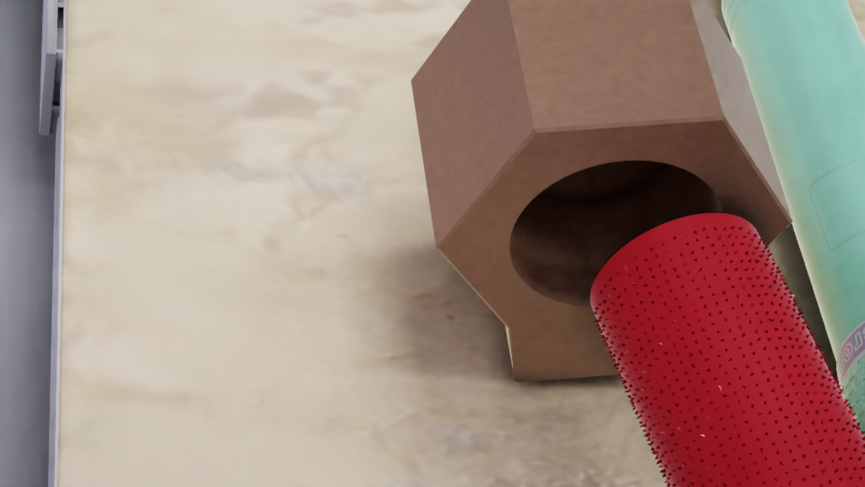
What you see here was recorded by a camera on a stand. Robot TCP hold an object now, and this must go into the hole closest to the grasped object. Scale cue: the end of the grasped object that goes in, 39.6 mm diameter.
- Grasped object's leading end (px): [673, 268]
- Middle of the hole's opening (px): [616, 236]
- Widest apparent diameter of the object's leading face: 182 px
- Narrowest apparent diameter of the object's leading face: 95 px
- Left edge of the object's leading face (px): [589, 302]
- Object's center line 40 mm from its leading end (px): [748, 424]
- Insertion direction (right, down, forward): [-0.11, -0.74, 0.67]
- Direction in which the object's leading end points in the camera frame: [-0.30, -0.76, 0.58]
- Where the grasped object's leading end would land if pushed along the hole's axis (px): [668, 247]
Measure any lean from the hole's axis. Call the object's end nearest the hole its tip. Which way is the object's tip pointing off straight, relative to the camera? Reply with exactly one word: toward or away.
toward
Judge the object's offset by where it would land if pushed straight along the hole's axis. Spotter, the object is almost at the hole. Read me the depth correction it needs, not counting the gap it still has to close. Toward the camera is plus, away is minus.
+7 mm
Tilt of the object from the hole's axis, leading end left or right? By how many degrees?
Left, 9.5 deg
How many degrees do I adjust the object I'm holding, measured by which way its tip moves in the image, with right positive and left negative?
9.5°
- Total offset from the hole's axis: 12 mm
